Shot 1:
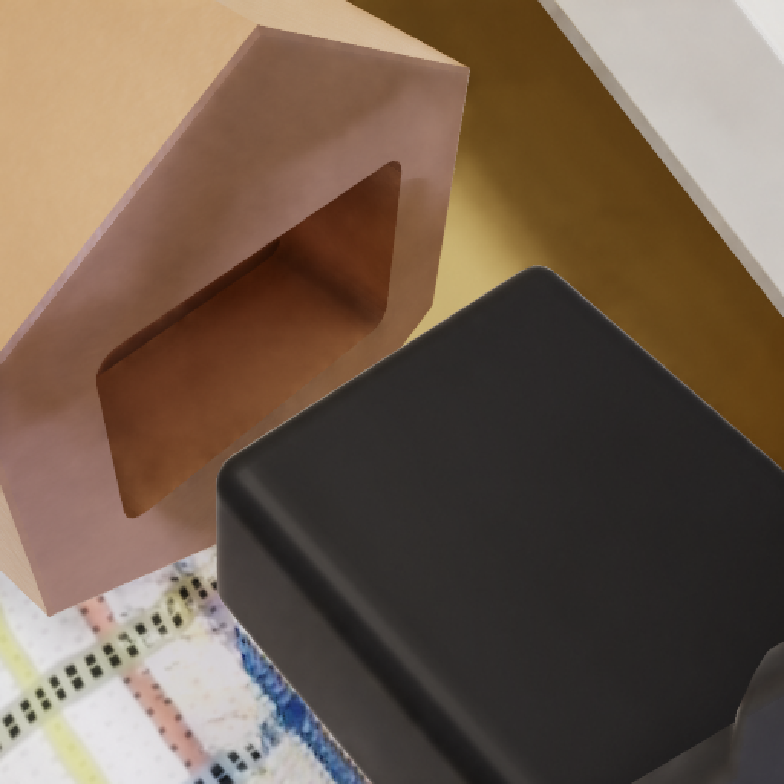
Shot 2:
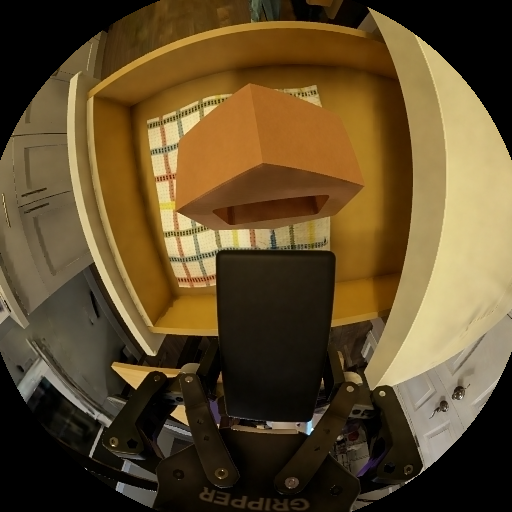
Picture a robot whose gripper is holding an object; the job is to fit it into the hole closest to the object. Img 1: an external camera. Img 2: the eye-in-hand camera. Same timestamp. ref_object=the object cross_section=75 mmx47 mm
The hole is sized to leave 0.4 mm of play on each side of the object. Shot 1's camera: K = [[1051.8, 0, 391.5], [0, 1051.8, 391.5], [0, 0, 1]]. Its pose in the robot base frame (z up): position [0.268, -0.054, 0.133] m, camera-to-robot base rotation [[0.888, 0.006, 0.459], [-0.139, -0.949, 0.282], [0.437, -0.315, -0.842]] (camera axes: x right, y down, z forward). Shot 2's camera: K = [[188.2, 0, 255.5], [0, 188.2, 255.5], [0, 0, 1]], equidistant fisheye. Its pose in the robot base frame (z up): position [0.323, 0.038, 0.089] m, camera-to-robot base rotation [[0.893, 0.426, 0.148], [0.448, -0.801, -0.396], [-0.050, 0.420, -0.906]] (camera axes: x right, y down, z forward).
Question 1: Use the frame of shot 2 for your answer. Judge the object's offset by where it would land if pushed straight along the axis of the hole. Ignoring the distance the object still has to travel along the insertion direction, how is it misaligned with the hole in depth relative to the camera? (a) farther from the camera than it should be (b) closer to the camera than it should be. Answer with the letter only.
a
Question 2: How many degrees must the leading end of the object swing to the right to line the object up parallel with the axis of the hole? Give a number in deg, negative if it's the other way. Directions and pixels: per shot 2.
-7.1
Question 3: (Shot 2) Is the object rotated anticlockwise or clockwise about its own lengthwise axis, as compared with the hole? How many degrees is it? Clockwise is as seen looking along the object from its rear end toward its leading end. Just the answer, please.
1.0 deg anticlockwise
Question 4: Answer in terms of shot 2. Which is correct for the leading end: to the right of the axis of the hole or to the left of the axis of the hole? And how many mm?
0.4 mm left
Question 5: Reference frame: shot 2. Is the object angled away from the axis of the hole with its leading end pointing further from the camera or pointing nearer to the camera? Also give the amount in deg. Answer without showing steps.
5.5 deg nearer
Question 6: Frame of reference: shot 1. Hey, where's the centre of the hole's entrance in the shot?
(266, 338)
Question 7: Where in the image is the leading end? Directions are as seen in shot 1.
(372, 420)
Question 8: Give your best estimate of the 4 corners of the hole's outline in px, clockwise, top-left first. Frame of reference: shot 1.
(91, 363), (403, 151), (385, 321), (127, 527)
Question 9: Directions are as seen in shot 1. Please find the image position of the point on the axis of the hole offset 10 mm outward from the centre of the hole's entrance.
(304, 365)
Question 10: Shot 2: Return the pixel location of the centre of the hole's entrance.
(272, 211)
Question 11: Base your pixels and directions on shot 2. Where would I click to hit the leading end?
(276, 249)
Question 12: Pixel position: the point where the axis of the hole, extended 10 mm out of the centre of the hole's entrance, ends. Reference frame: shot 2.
(273, 224)
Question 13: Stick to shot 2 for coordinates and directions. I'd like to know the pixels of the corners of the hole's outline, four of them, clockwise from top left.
(209, 210), (331, 194), (317, 214), (229, 225)
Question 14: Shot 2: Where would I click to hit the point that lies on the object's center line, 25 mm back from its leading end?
(275, 284)
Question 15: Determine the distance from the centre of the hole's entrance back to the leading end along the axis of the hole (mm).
27.5
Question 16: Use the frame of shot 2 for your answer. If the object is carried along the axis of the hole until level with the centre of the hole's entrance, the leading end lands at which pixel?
(271, 211)
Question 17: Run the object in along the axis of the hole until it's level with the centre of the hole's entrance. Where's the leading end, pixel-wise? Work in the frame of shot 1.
(265, 341)
